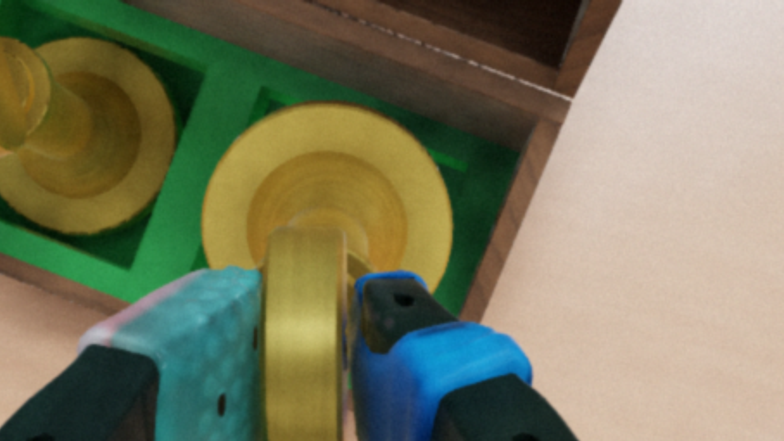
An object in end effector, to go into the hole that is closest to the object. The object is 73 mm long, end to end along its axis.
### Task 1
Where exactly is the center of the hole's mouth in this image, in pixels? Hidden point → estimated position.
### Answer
(324, 228)
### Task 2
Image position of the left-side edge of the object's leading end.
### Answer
(206, 224)
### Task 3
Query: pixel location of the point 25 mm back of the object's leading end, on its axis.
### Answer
(322, 265)
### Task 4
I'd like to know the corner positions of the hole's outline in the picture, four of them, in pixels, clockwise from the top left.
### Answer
(260, 83), (470, 163), (388, 374), (180, 292)
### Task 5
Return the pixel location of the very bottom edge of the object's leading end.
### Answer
(330, 336)
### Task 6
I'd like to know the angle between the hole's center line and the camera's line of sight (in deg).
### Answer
8
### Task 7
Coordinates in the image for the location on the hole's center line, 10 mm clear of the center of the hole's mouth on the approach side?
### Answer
(319, 223)
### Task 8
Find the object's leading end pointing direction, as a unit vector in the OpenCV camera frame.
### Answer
[-0.02, -0.33, 0.95]
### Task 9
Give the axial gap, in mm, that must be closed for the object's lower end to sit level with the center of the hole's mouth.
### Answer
Hard to tell when looking along the axis: about 13 to 34 mm. A side view would settle it.
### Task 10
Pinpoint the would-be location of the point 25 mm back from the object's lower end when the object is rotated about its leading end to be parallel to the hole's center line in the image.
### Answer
(311, 204)
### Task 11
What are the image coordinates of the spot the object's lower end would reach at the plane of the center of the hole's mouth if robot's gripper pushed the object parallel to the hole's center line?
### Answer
(343, 237)
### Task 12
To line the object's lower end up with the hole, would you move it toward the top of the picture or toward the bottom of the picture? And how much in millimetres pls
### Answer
1.8 mm up
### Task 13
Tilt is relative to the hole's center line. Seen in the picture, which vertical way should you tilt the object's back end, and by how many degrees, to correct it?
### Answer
Up, 20°
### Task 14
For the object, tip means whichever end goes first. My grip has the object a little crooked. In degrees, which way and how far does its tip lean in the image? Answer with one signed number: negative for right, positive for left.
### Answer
3°
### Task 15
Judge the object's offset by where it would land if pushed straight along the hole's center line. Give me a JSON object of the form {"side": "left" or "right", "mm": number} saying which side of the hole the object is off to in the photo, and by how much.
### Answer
{"side": "right", "mm": 3.7}
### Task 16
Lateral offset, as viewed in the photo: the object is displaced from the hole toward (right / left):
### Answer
Right
